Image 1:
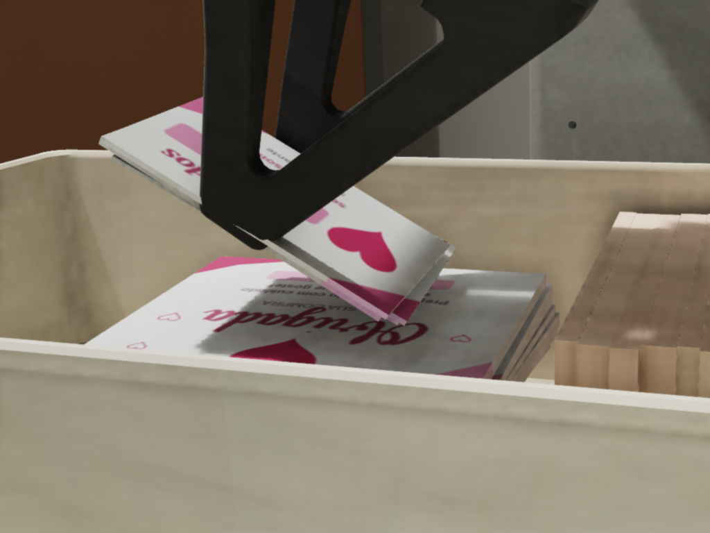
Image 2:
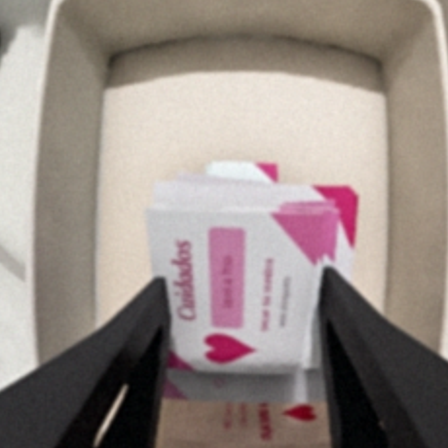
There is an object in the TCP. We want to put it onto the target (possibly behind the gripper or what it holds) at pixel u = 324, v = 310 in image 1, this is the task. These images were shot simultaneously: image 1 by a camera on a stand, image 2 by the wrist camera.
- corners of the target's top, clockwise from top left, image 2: (153,180), (352,184), (339,401), (151,397)
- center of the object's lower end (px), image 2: (254,299)
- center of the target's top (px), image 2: (249,300)
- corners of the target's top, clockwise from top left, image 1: (65,355), (220,254), (547,271), (475,393)

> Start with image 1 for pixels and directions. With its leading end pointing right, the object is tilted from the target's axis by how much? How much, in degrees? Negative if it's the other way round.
-27

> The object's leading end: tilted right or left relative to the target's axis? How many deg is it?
left, 27°
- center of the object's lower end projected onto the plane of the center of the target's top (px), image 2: (252,284)

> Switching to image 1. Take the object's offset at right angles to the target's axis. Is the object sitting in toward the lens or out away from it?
out

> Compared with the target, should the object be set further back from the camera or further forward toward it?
Further forward

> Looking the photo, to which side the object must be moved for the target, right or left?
Right

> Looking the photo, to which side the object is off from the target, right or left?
Left

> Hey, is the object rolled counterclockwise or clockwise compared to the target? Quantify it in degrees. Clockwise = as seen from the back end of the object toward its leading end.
0°

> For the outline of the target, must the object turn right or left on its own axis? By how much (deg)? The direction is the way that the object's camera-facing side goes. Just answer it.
0°
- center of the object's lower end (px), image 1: (294,209)
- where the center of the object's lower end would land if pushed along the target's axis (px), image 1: (300,307)
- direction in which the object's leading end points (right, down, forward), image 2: [0.05, -0.37, 0.93]

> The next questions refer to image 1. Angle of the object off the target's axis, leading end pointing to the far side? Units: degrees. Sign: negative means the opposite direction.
13
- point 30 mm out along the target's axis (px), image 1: (316,172)
